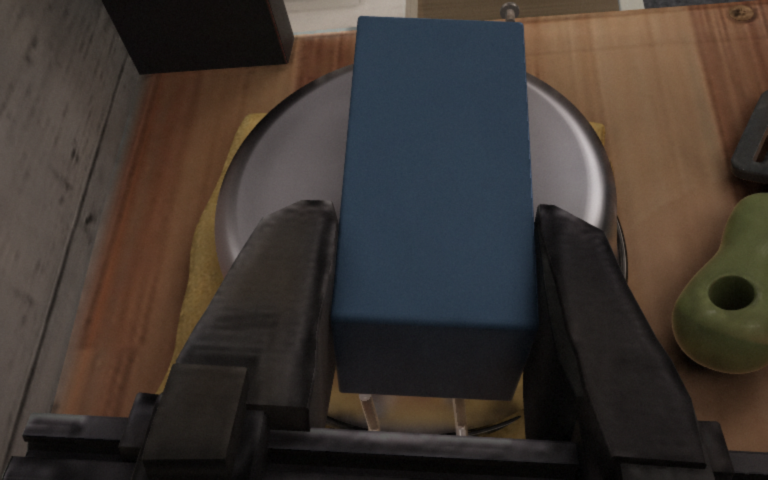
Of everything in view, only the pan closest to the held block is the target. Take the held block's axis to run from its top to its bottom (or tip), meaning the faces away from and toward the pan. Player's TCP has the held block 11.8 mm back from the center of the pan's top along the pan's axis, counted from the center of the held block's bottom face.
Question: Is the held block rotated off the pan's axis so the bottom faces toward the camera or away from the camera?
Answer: Away
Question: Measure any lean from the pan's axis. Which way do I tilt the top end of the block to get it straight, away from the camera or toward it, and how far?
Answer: Away from the camera, 4 degrees
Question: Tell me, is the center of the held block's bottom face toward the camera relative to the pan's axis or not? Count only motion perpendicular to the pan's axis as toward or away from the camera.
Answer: Yes
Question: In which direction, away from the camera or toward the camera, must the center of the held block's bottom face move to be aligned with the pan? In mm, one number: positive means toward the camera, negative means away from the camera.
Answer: -26.2
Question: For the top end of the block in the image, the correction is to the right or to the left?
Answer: left
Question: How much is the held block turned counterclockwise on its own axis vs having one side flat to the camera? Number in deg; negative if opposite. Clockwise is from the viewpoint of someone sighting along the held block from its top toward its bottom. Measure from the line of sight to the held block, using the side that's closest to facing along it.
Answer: 4
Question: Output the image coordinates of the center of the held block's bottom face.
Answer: (428, 247)
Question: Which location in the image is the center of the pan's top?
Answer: (407, 182)
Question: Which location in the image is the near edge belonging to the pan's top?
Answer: (436, 353)
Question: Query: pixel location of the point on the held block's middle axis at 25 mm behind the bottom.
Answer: (436, 169)
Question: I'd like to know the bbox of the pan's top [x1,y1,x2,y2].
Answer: [218, 50, 605, 354]
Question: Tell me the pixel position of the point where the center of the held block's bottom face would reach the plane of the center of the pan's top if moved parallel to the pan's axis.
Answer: (434, 279)
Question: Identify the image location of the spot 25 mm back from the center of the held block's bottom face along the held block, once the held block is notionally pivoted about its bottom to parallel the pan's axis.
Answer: (415, 163)
